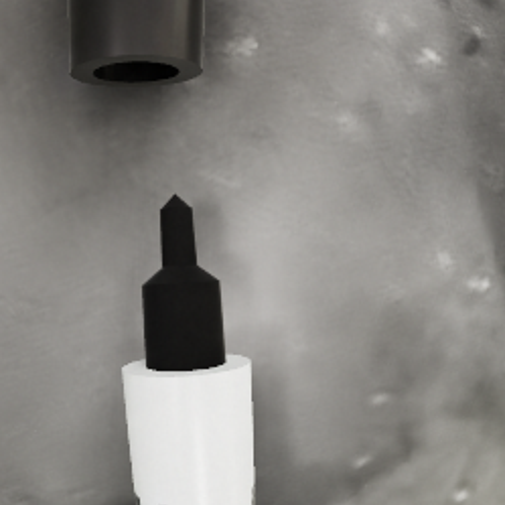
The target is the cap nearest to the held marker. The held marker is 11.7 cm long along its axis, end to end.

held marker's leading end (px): (175, 193)
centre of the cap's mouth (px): (136, 72)
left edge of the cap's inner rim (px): (92, 74)
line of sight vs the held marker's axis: 79°
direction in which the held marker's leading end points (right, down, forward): [-0.06, -0.99, -0.08]
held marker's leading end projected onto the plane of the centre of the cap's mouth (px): (173, 72)
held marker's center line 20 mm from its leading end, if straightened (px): (177, 349)
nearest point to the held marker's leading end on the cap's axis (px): (137, 194)

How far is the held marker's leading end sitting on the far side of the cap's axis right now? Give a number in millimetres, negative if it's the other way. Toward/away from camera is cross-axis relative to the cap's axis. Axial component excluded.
0

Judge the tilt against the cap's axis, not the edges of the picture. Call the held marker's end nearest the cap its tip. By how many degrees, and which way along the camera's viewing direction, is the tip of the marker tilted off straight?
11° away from the camera

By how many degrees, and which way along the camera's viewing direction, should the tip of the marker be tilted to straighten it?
11° toward the camera

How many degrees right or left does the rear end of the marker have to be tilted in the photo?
2° left.

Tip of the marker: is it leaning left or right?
Left.

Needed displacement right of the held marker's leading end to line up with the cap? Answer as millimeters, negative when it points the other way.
-5

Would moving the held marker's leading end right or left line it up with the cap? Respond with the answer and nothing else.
left
